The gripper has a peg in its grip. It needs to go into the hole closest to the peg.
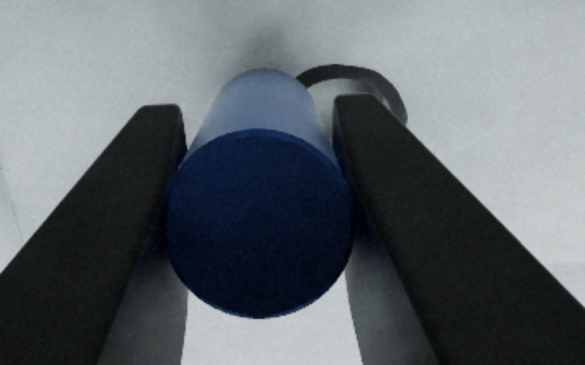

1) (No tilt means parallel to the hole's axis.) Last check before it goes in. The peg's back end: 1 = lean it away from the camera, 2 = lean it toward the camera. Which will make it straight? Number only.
1
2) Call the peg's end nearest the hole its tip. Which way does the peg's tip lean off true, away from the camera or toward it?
Away
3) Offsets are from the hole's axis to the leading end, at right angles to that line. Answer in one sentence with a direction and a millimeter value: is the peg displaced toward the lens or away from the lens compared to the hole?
It is displaced 6 mm toward the lens.
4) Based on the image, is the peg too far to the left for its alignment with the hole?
Yes
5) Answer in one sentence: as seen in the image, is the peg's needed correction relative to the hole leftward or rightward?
Its needed correction is rightward.
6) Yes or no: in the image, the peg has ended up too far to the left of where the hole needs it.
Yes
